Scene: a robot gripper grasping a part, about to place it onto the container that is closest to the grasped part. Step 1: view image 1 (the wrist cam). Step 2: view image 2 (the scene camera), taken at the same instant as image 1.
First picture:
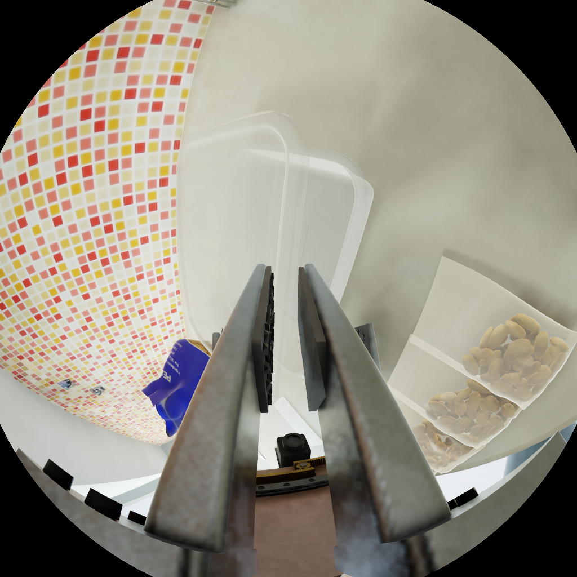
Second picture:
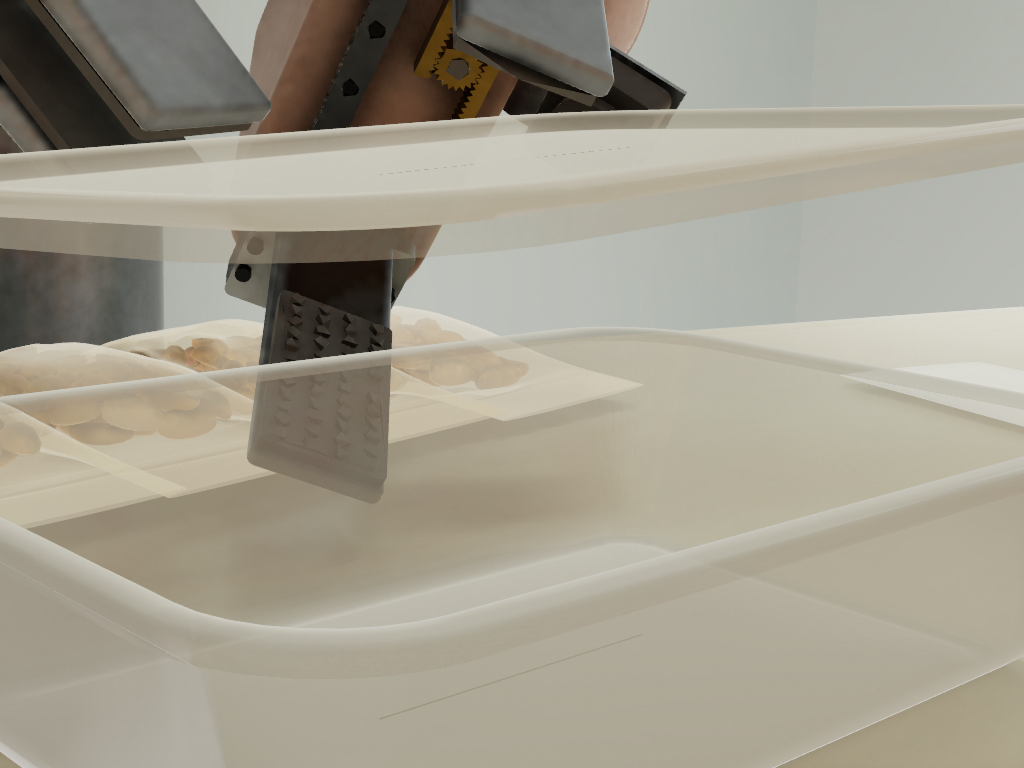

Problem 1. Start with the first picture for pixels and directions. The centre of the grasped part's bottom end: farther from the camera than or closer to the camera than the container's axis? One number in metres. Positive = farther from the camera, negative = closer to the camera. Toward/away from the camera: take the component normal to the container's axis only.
-0.002
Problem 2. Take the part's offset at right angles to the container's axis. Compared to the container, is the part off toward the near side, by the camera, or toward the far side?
Toward the near side, 2 mm.
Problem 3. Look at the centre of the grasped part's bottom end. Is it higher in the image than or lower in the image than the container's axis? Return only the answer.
higher
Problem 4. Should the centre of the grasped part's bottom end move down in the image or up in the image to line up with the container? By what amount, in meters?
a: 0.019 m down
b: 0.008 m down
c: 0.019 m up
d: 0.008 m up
b
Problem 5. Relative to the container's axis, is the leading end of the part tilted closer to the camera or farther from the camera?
farther
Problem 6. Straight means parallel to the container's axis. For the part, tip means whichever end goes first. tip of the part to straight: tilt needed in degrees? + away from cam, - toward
-4°
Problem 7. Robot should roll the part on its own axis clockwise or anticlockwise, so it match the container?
clockwise
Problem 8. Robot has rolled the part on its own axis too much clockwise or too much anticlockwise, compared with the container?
anticlockwise
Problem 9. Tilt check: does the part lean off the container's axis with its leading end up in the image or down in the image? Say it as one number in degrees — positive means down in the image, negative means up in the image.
1
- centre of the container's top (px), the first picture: [266, 268]
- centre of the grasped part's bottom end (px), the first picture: [219, 270]
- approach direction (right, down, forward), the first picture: [0.72, -0.31, 0.62]
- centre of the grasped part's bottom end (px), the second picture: [514, 171]
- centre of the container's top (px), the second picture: [530, 422]
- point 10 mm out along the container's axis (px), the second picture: [533, 353]
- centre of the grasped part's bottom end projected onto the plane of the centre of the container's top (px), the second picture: [505, 434]
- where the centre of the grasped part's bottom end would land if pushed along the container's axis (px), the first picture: [264, 256]
